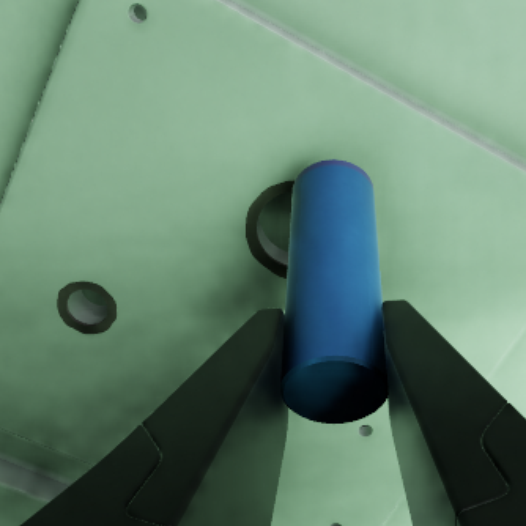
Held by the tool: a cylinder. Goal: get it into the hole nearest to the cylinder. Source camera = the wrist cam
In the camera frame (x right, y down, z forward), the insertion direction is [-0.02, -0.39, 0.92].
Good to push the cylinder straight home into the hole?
No. Swing the cylinder's rear end 19.1° toward the viewer, pivoting on its leading end. Move the cylinder 7 mm to the left and 10 mm away from the viewer. Then guide it straight in.
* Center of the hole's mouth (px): (298, 230)
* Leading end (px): (333, 191)
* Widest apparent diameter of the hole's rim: 83 px
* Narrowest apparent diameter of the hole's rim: 77 px
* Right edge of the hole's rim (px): (339, 232)
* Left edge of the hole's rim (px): (256, 227)
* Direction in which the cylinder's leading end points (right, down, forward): [-0.02, -0.67, 0.74]
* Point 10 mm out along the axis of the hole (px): (295, 248)
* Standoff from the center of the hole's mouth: 4 mm
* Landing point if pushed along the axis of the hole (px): (333, 186)
